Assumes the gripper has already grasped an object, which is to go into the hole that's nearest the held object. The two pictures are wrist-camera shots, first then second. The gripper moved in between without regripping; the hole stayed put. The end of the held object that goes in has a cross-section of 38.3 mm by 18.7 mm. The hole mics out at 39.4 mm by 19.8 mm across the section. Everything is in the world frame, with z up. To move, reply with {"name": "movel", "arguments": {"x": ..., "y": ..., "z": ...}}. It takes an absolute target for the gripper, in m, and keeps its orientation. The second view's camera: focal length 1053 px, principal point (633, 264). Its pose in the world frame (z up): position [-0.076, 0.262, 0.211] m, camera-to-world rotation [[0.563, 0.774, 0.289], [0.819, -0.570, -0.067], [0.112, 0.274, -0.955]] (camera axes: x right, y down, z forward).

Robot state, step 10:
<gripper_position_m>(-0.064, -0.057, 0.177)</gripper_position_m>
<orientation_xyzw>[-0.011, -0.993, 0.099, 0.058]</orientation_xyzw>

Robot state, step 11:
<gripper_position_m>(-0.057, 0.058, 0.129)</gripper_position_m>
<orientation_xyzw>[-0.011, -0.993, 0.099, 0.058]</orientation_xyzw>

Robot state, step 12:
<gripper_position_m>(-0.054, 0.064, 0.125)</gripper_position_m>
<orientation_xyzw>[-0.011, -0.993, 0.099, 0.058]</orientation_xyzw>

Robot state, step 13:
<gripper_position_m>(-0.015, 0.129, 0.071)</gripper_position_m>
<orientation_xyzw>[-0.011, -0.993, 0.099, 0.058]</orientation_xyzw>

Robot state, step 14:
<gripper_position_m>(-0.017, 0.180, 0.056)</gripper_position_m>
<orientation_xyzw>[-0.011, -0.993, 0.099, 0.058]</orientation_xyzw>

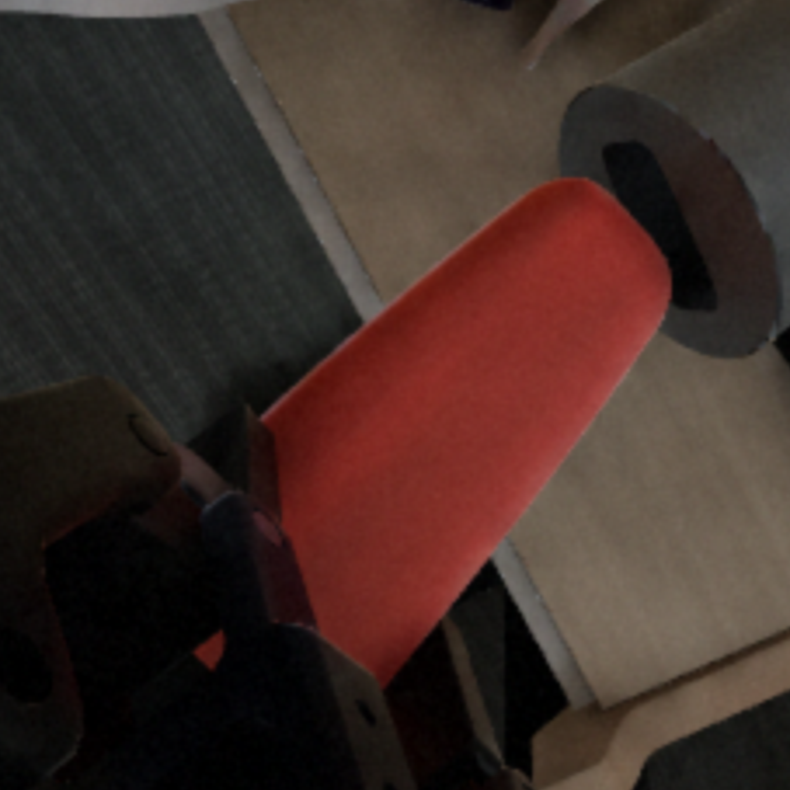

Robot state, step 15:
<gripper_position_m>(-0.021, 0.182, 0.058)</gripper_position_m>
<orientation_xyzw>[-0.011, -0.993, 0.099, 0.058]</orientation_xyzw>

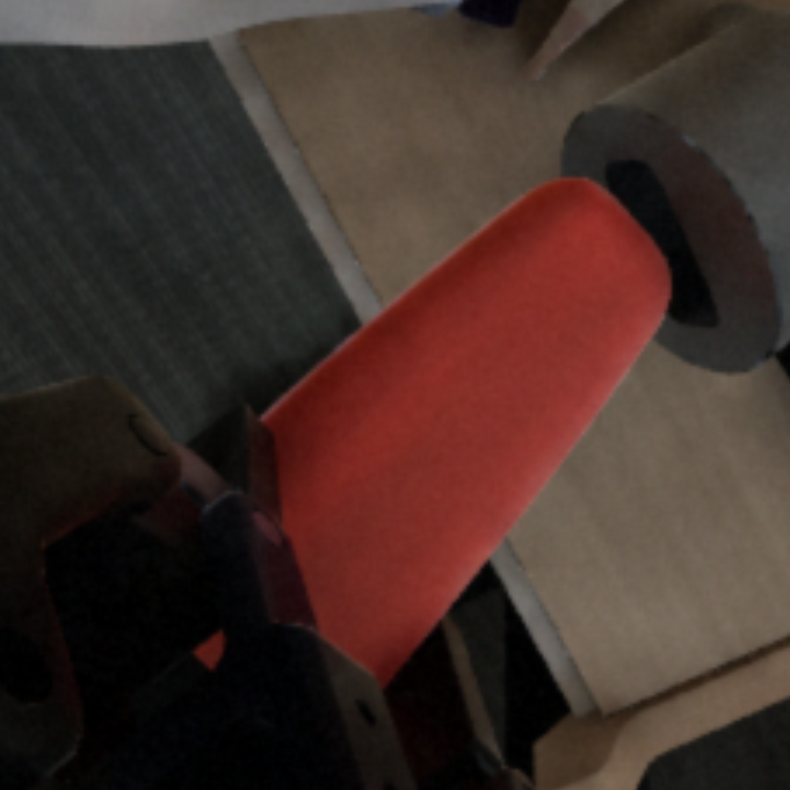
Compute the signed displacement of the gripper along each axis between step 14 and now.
(-0.004, 0.002, 0.002)
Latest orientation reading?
[-0.011, -0.993, 0.099, 0.058]
